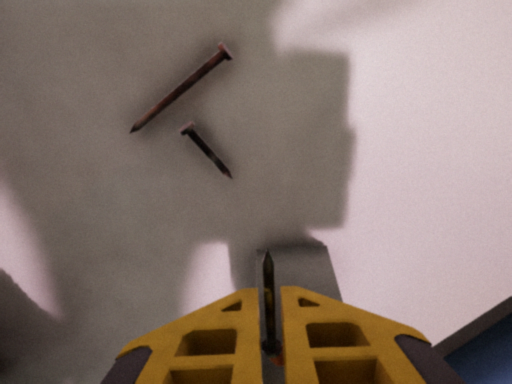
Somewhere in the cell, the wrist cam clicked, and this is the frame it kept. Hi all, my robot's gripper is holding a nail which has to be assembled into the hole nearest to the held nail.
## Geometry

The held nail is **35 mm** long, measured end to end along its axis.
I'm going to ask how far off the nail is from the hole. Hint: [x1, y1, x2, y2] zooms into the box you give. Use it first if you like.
[170, 204, 350, 384]
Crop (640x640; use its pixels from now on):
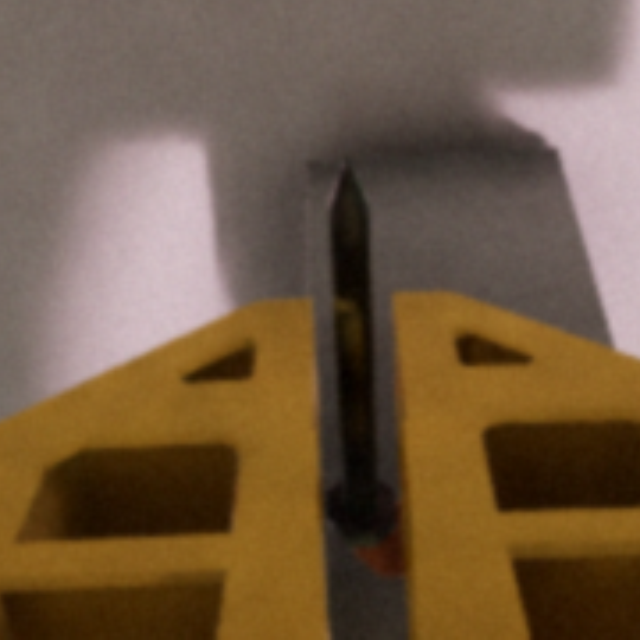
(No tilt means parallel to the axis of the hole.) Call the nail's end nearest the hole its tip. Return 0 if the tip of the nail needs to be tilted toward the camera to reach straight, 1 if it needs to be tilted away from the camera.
1
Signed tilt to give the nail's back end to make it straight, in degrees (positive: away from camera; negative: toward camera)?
-4°
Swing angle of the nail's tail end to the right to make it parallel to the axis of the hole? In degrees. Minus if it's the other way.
-1
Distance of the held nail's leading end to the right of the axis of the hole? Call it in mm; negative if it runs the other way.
-3
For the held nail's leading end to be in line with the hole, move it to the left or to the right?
right
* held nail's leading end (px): (361, 516)
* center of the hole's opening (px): (395, 538)
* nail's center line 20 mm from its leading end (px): (353, 325)
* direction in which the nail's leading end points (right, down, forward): [0.05, 0.90, 0.44]
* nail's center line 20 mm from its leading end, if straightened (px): (347, 340)
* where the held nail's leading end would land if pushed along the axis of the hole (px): (364, 560)
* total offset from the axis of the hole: 3 mm
